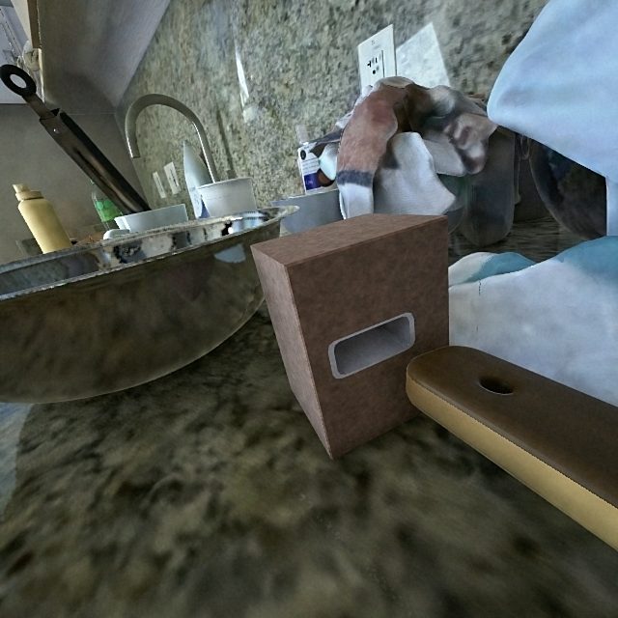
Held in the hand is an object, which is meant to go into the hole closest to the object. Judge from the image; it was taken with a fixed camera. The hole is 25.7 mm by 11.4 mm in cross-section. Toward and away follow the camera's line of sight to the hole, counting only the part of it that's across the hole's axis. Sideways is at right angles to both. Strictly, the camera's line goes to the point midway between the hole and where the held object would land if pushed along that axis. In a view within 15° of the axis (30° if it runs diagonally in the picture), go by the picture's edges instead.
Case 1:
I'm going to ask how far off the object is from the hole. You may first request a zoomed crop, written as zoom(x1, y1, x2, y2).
zoom(220, 220, 550, 550)
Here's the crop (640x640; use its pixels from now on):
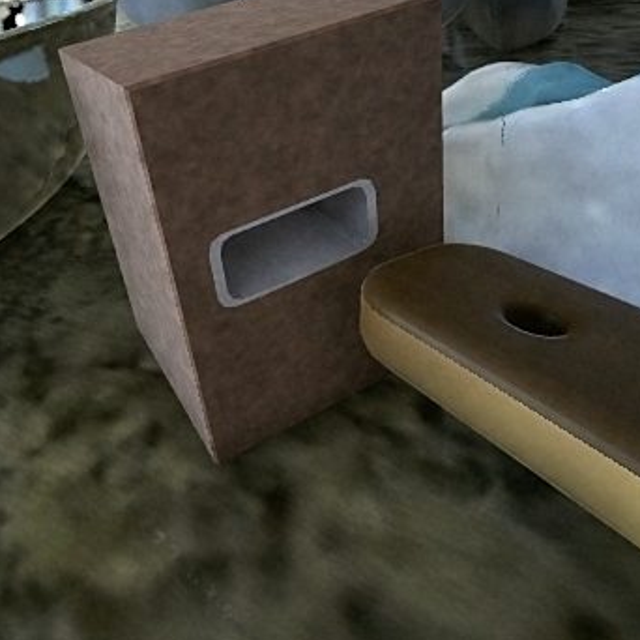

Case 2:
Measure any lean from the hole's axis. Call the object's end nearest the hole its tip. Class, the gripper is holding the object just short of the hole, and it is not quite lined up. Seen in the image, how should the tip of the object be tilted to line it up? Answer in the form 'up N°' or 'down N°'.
up 3°

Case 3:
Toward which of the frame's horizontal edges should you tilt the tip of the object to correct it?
Toward the top edge

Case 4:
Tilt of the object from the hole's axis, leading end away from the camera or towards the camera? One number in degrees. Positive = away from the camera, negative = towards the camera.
-4

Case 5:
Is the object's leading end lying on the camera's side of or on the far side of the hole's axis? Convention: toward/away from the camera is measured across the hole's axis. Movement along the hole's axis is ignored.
far side

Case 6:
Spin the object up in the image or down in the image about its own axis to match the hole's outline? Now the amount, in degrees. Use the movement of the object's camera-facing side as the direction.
9° down

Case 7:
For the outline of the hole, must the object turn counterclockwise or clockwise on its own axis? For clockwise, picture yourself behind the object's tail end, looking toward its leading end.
counterclockwise

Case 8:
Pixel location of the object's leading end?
[398, 279]

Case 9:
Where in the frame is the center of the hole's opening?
[298, 242]

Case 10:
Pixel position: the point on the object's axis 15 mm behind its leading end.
[493, 333]

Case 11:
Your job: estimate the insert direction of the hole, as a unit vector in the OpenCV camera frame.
[-0.37, -0.30, 0.88]

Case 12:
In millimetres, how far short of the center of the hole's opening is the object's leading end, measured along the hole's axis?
8.9 mm

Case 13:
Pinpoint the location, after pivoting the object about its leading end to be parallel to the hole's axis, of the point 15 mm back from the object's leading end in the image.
[486, 336]

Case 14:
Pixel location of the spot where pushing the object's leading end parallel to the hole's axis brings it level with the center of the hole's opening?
[358, 253]

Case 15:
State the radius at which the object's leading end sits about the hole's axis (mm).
12.3
